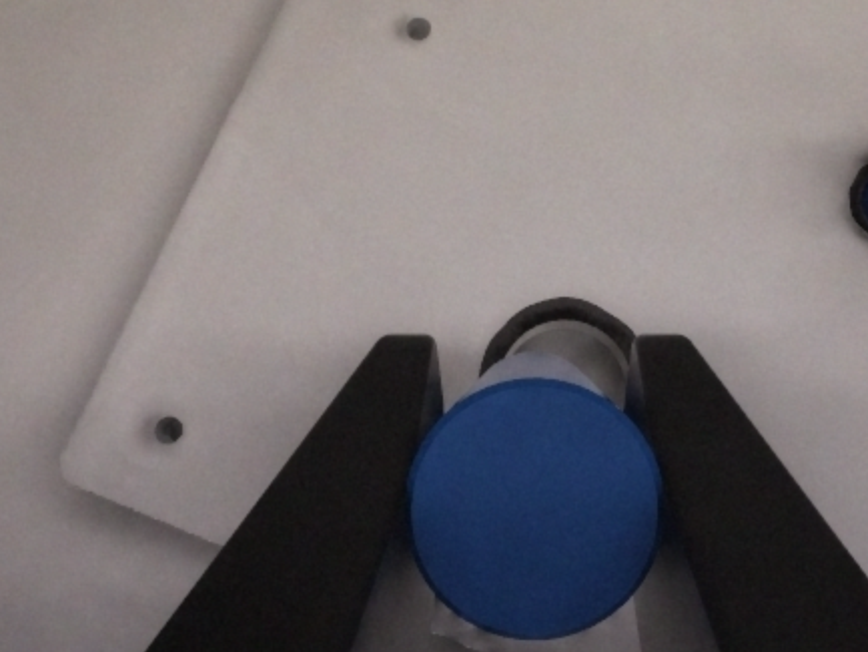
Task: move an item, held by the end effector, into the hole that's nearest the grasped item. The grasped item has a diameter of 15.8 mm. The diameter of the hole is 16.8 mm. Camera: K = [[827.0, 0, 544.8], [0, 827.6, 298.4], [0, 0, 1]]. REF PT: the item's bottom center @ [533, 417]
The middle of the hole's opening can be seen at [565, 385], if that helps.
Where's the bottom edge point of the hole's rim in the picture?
[565, 454]

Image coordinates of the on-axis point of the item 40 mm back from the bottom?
[534, 480]

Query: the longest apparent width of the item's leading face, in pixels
133 px

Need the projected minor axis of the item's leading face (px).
131 px

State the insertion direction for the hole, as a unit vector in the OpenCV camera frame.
[-0.01, 0.19, 0.98]

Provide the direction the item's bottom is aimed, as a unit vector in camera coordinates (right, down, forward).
[-0.02, 0.03, 1.00]

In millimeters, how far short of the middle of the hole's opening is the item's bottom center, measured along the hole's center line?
Hard to tell from nearly end-on: probably 0 to 6 mm. A look from the side would help.

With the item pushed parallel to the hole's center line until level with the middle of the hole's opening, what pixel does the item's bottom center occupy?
[533, 419]

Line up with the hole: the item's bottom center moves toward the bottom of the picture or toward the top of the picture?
up

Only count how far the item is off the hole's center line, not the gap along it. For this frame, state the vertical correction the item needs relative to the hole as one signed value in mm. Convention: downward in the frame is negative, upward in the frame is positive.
+4.2 mm

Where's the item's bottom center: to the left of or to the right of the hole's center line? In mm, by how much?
left, 4.0 mm

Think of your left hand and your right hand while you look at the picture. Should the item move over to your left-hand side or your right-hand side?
It should move over to the right-hand side.

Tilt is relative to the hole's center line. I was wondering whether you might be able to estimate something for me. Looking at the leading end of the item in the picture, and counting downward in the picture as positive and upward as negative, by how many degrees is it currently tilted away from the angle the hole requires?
-9°
